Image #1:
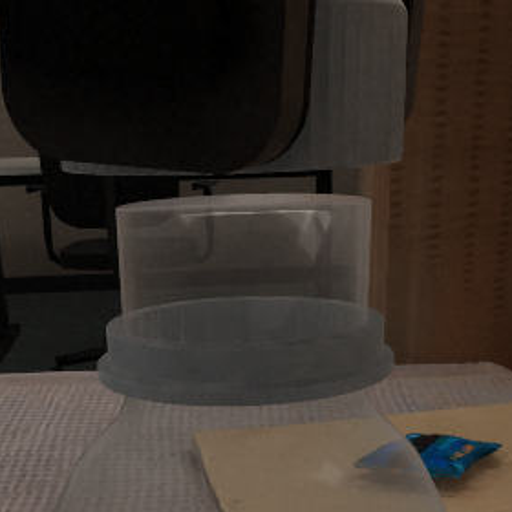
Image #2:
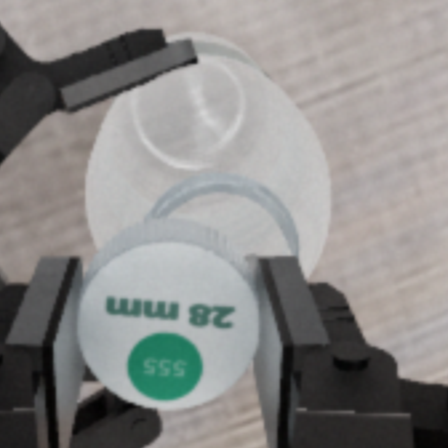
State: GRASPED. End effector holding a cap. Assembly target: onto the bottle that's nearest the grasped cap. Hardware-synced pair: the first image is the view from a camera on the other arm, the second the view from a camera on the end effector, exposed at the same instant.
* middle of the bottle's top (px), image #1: [243, 202]
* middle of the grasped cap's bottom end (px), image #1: [232, 164]
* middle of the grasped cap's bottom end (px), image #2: [168, 301]
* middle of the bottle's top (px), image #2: [223, 279]
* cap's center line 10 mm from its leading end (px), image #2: [168, 320]
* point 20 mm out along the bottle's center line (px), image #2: [230, 317]
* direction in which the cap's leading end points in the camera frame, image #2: [0.01, -0.14, 0.99]
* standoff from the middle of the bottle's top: 0.42 cm
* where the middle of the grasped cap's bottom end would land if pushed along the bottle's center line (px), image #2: [168, 293]
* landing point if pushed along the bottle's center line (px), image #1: [234, 212]
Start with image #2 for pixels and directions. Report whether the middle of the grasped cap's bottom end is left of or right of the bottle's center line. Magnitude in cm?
left, 1.00 cm
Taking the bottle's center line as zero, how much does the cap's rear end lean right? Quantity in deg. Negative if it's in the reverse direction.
0
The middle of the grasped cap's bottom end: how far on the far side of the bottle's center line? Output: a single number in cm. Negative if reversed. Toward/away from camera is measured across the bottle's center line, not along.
+0.19
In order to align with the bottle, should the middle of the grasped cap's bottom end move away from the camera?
no
